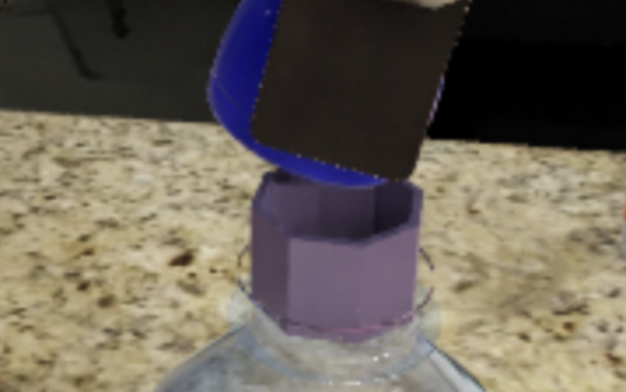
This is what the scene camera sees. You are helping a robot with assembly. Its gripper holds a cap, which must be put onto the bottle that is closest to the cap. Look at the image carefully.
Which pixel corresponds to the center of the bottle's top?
[337, 197]
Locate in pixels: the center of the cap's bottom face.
[303, 129]
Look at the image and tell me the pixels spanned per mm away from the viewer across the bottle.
3.4
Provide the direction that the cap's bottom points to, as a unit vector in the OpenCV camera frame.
[-0.33, 0.86, 0.40]
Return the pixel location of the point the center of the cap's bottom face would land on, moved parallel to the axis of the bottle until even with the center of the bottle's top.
[302, 188]
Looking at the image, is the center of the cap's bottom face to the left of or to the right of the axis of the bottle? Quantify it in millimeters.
5.3 mm left
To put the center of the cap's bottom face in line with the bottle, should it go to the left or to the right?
Right
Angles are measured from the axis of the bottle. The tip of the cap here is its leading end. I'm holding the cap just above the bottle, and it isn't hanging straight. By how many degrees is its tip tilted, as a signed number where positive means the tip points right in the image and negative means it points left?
-20°
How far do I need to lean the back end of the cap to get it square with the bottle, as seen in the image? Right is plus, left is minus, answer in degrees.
-20°
